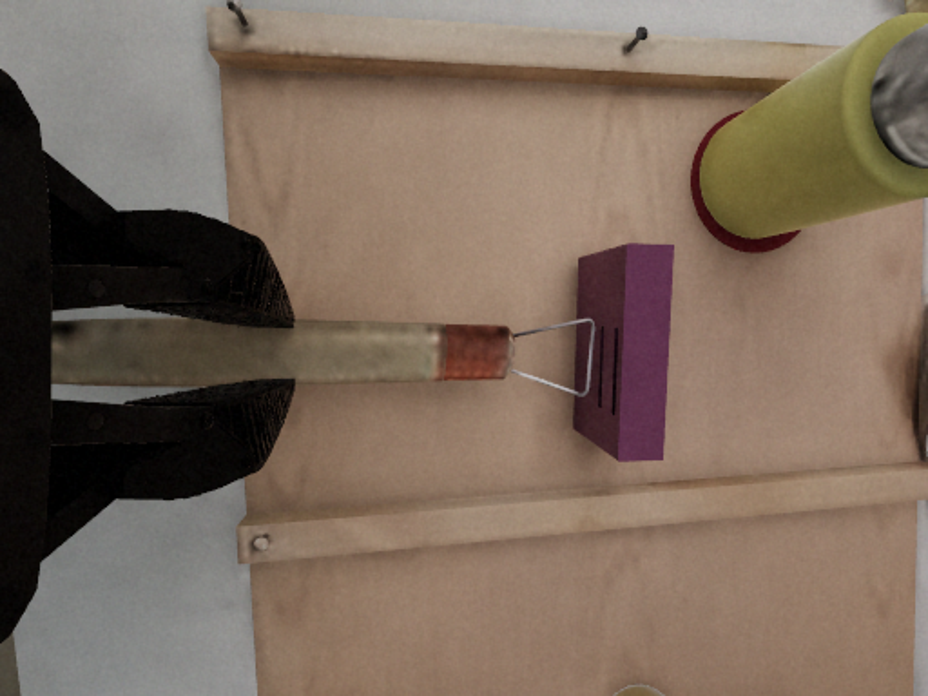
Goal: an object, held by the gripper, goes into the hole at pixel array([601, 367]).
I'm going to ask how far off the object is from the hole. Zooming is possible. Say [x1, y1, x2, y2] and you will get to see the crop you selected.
[280, 200, 670, 590]
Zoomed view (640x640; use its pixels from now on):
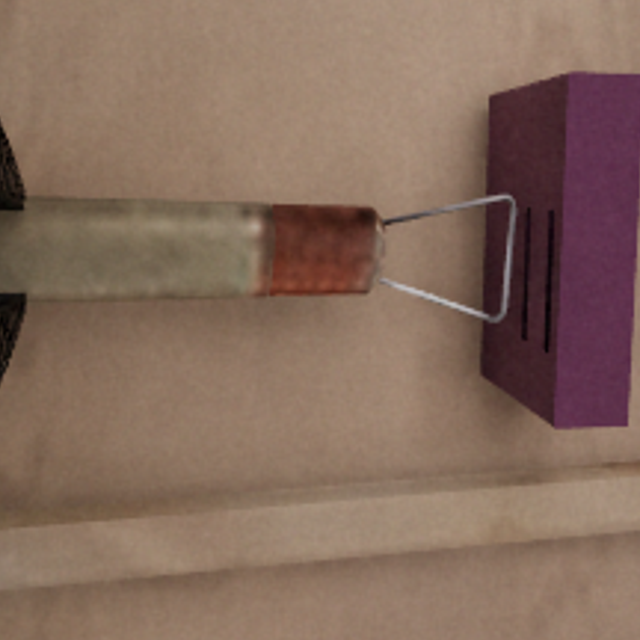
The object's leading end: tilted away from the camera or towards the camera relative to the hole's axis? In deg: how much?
away, 12°
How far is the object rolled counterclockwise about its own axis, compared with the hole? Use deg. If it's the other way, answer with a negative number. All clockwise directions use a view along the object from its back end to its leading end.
-3
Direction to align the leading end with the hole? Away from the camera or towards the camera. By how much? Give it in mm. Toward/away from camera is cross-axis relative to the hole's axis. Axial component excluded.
Hard to tell from this view: probably between 5.0 mm towards and 5.0 mm away. I'd look again from closer, or from another side.
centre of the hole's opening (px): (526, 274)
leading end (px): (511, 259)
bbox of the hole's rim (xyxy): [521, 206, 531, 342]
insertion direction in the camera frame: [0.99, 0.00, 0.13]
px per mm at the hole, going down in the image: 3.0
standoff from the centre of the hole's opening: 3.5 mm
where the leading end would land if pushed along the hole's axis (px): (521, 259)
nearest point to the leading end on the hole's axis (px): (516, 274)
